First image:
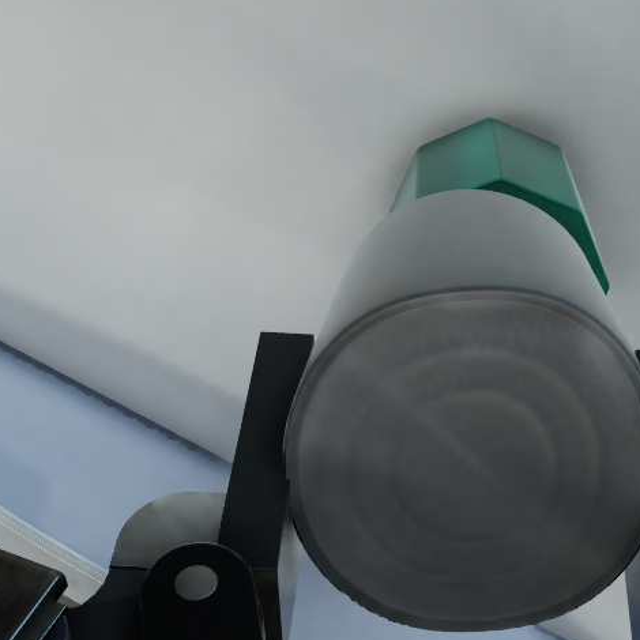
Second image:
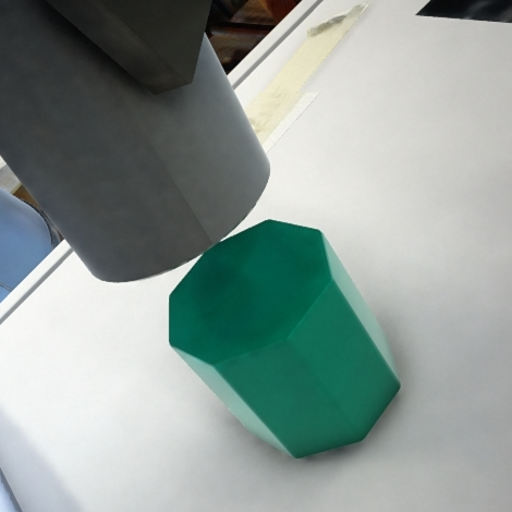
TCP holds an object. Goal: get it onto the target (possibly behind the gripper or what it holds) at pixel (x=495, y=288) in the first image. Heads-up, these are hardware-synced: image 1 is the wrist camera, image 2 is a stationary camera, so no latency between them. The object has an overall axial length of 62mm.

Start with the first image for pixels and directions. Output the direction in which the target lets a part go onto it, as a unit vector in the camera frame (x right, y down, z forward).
[0.03, -0.45, 0.89]

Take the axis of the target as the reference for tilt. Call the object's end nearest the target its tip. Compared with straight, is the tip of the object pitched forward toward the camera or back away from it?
The tip is pitched back away from the camera.

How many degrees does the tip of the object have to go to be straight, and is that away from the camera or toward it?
9°, toward the camera

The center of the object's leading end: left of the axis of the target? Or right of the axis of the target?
Left

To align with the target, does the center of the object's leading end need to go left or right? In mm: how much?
5.3 mm right

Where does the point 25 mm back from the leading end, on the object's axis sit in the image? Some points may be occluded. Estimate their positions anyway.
(468,368)

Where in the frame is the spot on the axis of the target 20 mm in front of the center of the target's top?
(501,336)

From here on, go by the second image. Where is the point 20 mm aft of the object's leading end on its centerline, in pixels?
(126,135)

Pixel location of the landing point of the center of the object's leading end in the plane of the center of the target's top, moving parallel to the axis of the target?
(224,277)

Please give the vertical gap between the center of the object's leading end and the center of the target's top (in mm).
20.6

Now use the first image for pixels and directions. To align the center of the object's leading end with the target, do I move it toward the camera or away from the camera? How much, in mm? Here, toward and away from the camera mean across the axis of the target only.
4.0 mm away

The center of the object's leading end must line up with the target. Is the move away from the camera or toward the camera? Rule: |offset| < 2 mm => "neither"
Away

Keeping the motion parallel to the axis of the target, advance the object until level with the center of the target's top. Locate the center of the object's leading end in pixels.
(464,270)

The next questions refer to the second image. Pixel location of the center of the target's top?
(241,286)

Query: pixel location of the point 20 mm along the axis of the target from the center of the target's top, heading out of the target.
(194,225)

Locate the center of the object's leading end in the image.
(176,215)

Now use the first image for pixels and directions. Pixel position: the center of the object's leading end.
(467,318)

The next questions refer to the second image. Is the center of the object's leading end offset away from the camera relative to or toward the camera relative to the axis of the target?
Away

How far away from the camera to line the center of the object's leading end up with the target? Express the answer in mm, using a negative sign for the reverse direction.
-6.5

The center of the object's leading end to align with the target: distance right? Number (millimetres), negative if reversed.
1.7
